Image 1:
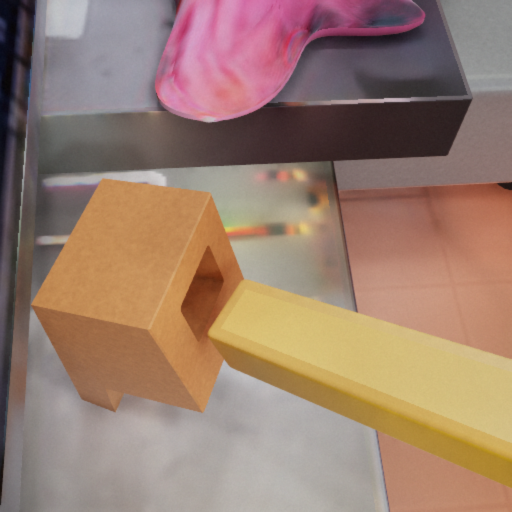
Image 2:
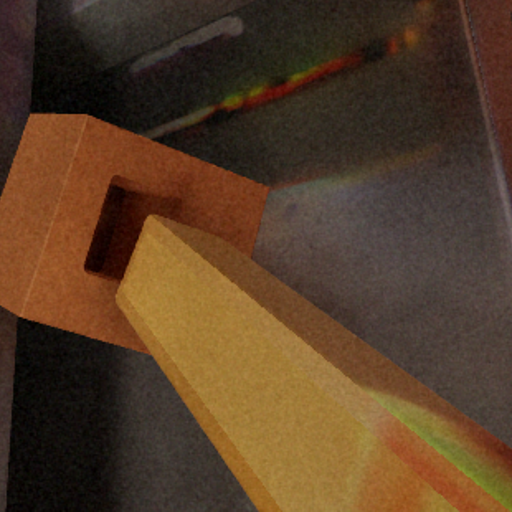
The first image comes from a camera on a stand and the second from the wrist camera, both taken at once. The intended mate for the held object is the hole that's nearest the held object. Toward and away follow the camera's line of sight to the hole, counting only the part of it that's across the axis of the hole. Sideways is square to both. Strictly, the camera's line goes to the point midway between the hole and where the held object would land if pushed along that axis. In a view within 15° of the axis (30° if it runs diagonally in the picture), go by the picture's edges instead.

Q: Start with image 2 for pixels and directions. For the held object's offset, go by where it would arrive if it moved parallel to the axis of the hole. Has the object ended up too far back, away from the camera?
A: Yes

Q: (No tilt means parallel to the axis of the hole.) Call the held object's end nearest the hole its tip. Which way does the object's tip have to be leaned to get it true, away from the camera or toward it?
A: Toward

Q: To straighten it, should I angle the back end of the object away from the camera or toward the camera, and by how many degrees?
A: Away from the camera, 8 degrees
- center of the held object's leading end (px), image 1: (233, 322)
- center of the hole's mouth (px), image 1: (203, 294)
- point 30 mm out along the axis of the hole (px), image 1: (283, 309)
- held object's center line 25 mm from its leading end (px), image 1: (294, 344)
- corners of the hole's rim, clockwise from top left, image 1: (208, 243), (224, 280), (198, 343), (179, 309)
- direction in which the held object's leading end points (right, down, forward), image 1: [-0.81, -0.24, 0.53]
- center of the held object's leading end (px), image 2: (167, 268)
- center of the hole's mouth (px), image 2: (134, 234)
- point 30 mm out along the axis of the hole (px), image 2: (191, 250)
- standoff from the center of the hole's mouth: 12.4 mm
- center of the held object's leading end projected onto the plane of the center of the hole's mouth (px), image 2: (145, 261)
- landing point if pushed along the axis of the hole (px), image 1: (201, 316)

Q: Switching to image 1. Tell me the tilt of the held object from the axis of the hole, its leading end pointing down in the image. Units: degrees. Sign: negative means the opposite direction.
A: -7

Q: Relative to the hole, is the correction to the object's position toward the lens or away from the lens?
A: Toward the lens
